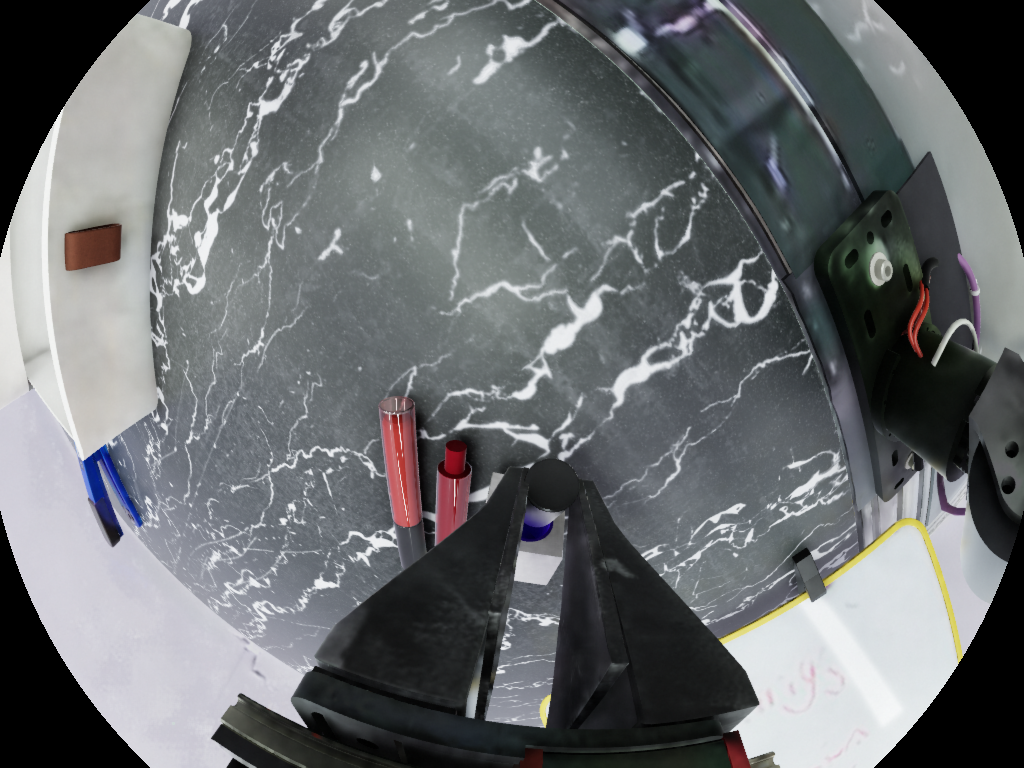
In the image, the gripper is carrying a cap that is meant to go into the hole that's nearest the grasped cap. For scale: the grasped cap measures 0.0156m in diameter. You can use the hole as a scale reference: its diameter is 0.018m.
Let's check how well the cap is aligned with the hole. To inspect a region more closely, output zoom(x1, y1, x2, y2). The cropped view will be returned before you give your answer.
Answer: zoom(390, 370, 630, 610)
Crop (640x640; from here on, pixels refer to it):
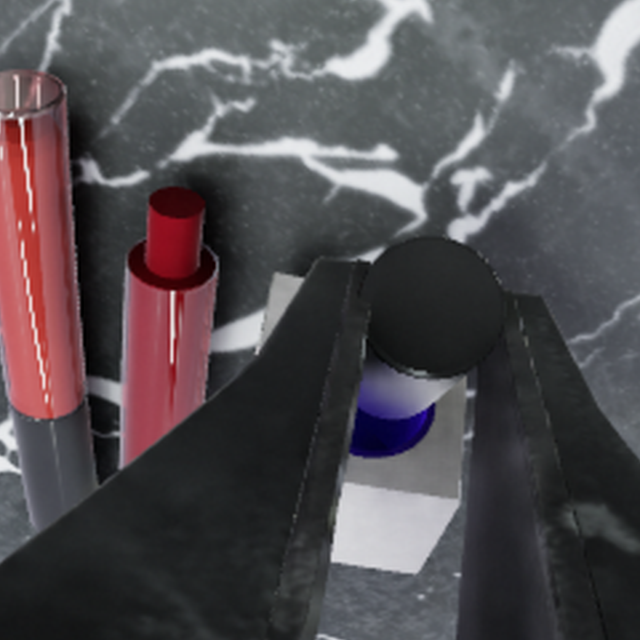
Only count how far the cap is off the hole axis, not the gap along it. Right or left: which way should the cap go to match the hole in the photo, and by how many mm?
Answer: Left, 2 mm
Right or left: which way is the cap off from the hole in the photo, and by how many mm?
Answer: Right, 2 mm
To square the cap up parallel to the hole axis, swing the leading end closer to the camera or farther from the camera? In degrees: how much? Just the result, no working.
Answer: 25° closer
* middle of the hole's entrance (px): [368, 398]
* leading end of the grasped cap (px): [392, 366]
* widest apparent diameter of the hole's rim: 121 px
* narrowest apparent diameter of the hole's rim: 99 px
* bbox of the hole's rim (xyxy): [308, 349, 427, 450]
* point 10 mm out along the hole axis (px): [380, 362]
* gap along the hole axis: 10 mm
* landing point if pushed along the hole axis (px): [379, 400]
